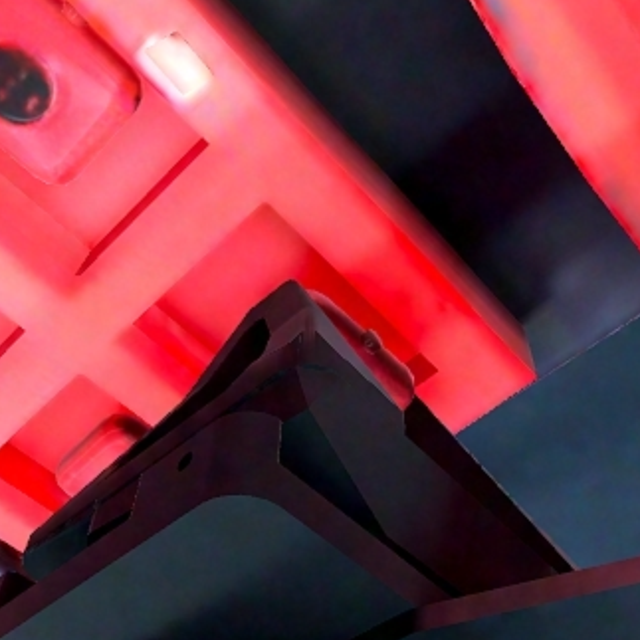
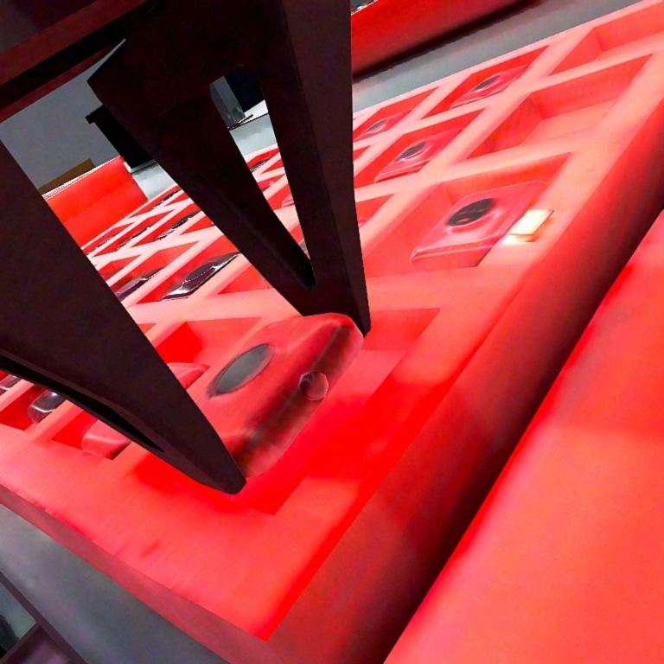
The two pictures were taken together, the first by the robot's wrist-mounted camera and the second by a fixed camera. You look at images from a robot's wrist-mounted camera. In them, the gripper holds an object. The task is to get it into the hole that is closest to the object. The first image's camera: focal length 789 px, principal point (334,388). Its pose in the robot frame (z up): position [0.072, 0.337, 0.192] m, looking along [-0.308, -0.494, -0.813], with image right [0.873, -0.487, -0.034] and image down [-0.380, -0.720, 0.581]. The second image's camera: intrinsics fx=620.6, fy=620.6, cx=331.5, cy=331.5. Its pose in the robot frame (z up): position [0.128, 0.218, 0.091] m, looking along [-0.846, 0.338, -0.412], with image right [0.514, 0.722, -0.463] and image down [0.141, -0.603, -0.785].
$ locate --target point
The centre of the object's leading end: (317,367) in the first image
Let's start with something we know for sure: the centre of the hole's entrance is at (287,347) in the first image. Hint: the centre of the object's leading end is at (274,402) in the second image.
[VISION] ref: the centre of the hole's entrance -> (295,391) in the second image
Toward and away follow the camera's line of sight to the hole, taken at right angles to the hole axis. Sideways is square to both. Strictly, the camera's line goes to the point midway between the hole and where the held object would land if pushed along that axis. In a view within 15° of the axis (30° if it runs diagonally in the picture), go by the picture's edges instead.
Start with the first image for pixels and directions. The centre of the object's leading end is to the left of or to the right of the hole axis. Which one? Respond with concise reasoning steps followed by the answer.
Leading end at (317,367), hole at (287,347)
Gap along the axis ≈ 4.0 mm
Pushed straight in, it lands at (318,358)
Its miss has a component of 32.3 px to the right
Scale that way ≈ 3.98 px/mm
Offset = 32.3 / 3.98 = 8.1 mm
Answer: right

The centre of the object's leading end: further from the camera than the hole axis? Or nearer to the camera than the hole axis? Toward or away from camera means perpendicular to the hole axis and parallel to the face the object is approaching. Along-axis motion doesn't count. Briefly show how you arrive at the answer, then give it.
The first image: leading end at (317,367), hole at (287,347)
The second image: leading end at (274,402), hole at (295,391)
Let g be the gap along the axis, d the offset away from the first image's camera, and s the offset to the right in the first image
s ≈ 8.1 mm
In the first image it looks 3.9 mm out along the axis: 0.54 g + 0.84 d - 0.03 s = 3.9
In the second image it looks 0.5 mm out along the axis: 0.89 g + 0.16 d - 0.43 s = 0.5
Solving: g = 4.1 mm, d = 2.3 mm
Answer: further

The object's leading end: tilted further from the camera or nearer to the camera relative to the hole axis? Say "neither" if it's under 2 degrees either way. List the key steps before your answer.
Leading end at (317,367)
10 mm back along its center line: (315,394)
If it were straight, that would be at (315,391)
The difference has a component of 3.2 px further from the camera
At about 3.39 px/mm, that's 3.2 / 3.39 = 0.9 mm
Its tail end leans asin(0.9 / 10) = 5° that way, so its leading end points nearer to the camera
Answer: nearer
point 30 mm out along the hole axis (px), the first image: (276,420)
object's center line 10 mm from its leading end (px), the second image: (247,369)
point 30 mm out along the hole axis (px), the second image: (226,285)
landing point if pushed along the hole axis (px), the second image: (283,416)

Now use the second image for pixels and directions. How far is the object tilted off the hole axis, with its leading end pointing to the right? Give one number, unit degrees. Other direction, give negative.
5

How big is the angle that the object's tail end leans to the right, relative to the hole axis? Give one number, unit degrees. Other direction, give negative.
-5
